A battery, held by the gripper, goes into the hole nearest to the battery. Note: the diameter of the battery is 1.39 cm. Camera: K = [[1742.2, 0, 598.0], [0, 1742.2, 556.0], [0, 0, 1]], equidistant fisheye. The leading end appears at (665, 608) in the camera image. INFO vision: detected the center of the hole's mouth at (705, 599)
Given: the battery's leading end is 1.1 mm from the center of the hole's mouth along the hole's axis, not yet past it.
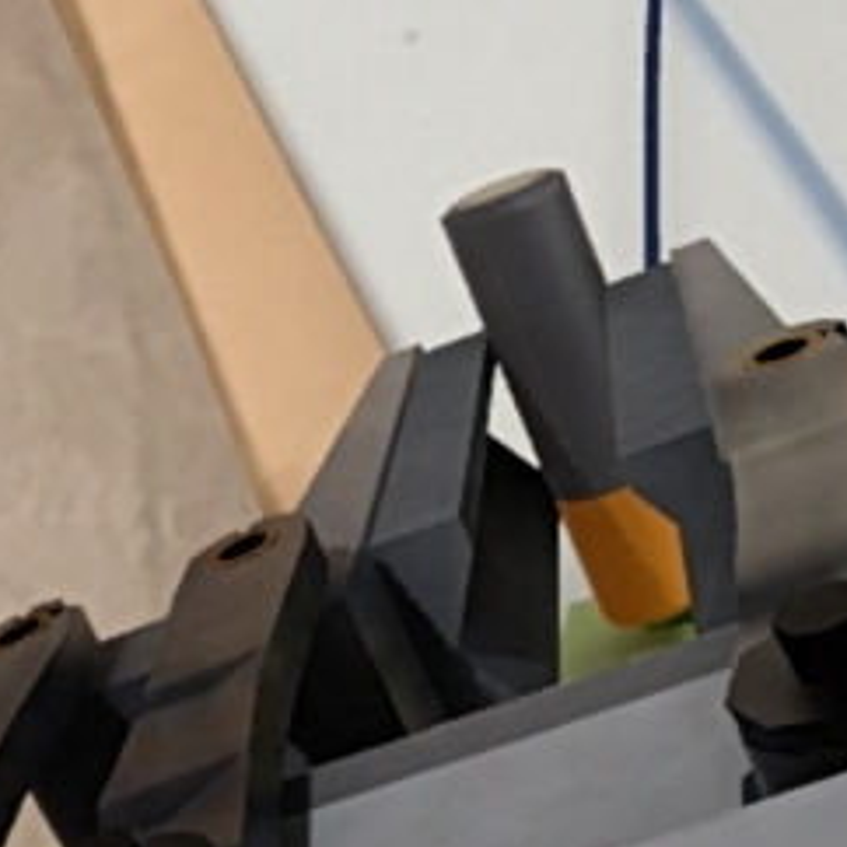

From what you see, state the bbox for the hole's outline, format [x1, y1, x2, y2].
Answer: [634, 570, 776, 629]
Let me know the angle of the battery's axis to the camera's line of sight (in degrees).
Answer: 67 degrees
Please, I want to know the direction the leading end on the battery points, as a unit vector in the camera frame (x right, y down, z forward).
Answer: [0.35, 0.87, 0.36]
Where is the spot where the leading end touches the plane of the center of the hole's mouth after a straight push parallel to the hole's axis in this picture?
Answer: (668, 617)
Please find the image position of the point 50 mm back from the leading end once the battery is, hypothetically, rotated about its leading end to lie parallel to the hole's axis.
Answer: (515, 180)
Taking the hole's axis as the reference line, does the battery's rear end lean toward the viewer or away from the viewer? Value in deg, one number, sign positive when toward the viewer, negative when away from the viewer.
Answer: 10
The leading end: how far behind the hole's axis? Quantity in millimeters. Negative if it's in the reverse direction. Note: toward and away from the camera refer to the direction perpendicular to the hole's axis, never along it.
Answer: -2.2
